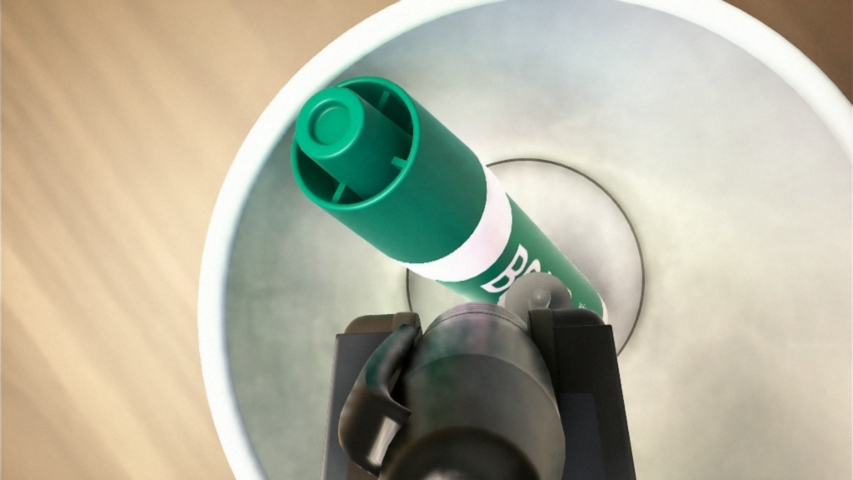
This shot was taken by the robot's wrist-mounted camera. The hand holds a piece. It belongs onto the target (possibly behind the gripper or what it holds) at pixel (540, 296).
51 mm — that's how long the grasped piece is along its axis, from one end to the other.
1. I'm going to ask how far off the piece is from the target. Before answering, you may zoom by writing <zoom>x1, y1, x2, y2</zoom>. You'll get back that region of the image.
<zoom>410, 200, 650, 440</zoom>
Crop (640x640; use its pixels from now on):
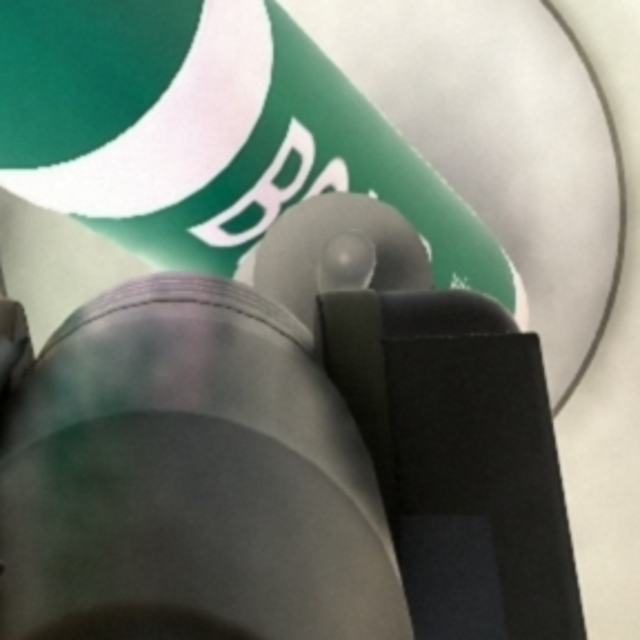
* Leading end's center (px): (182, 433)
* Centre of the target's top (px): (348, 258)
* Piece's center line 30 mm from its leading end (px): (163, 589)
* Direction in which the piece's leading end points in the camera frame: [0.08, 0.01, 1.00]
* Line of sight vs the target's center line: 5 degrees
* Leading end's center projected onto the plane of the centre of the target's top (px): (195, 356)
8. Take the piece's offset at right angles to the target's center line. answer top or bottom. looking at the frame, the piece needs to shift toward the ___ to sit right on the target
top
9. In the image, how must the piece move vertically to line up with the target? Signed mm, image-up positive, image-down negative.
+4.7 mm
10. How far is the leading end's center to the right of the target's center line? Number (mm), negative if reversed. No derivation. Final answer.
-7.2
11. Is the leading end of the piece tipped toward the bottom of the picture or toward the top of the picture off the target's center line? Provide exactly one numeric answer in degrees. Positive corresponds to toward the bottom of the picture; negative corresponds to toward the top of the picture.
2
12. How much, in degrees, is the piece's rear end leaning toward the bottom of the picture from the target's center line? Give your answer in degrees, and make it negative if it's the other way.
-2
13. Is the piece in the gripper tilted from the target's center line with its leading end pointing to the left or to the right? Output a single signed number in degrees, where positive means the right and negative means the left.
-1
